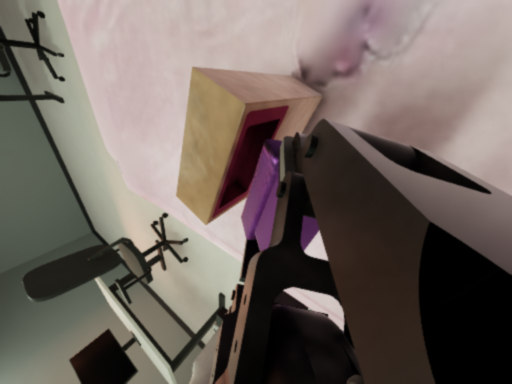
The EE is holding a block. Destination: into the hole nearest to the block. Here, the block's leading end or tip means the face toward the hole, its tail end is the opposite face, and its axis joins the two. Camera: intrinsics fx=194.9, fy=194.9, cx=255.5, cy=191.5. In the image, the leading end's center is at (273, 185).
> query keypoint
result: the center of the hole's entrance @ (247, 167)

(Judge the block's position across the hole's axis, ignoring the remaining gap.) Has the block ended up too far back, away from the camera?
Yes

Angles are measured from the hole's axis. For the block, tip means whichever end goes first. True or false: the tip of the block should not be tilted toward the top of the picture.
True

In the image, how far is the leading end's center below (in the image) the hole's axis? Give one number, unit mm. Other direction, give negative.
-1

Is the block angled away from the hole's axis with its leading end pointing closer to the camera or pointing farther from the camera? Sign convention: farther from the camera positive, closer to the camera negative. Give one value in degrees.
35

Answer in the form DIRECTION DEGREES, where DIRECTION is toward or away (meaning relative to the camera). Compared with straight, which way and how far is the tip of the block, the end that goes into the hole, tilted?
away 35

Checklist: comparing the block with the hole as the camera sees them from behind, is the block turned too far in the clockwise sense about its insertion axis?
No

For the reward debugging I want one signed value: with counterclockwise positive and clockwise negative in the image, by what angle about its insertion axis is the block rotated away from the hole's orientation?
3°
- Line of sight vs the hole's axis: 69°
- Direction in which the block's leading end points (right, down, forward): [-0.24, -0.68, 0.69]
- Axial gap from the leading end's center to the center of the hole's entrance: 21 mm
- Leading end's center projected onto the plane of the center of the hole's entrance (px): (249, 166)
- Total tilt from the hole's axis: 39°
